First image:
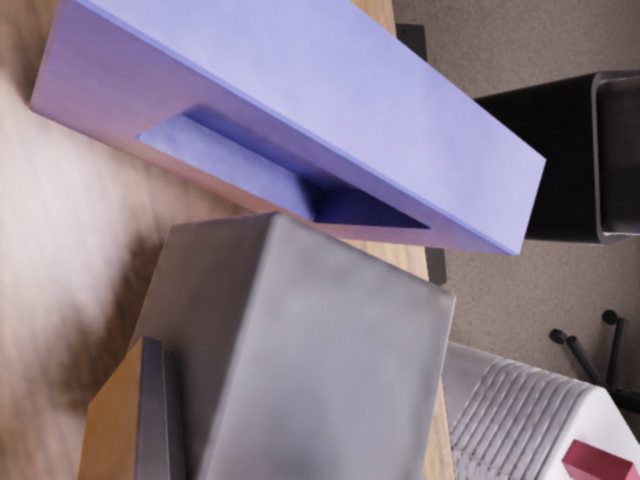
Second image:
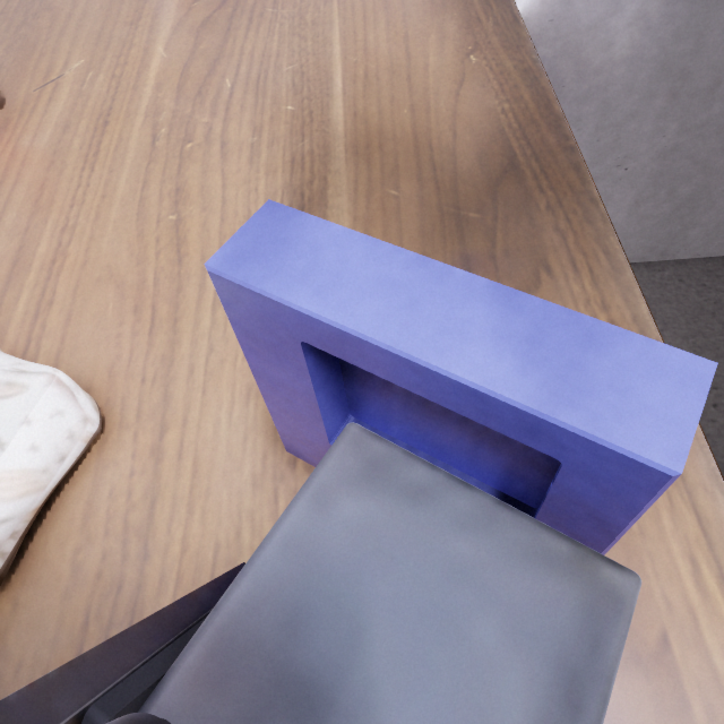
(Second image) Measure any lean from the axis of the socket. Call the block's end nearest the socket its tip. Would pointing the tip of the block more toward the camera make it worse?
No

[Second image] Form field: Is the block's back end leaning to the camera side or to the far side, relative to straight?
The back end leans 7° to the camera side.

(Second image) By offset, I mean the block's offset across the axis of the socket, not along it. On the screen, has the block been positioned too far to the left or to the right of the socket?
It has been positioned too far to the right.

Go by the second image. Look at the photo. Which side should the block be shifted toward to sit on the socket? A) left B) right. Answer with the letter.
A

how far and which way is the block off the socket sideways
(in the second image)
16.6 mm right

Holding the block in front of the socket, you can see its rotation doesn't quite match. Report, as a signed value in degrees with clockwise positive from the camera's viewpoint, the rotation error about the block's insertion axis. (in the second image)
+4 degrees

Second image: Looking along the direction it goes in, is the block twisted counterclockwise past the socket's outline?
No.

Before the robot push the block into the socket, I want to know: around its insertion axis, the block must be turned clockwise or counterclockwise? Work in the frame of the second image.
Counterclockwise

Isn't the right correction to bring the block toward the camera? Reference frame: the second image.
No

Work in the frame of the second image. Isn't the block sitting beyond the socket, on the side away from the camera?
No
